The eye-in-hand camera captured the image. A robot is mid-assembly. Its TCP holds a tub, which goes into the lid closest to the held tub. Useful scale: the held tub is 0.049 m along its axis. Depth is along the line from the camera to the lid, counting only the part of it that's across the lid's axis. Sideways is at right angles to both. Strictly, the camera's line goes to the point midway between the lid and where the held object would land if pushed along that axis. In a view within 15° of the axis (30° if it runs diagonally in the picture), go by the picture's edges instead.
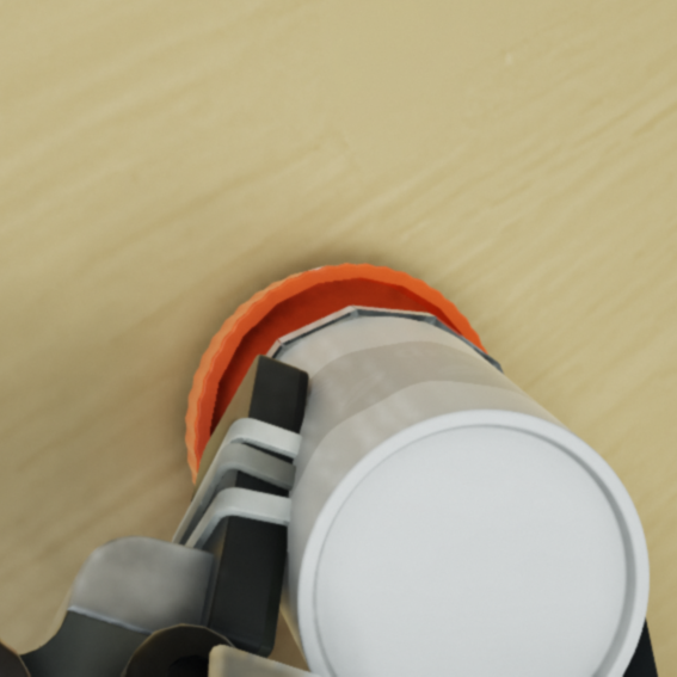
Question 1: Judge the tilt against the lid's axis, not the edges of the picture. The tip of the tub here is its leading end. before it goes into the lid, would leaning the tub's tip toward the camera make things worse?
no
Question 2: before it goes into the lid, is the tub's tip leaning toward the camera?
no
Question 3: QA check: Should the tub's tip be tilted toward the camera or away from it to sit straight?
The tip should be tilted 8° toward the camera.
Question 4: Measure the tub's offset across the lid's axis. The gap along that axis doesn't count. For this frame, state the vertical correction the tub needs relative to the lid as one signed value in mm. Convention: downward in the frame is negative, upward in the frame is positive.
+3 mm
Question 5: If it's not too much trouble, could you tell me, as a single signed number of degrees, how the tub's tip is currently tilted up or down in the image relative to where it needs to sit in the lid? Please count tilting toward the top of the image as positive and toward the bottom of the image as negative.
+9°
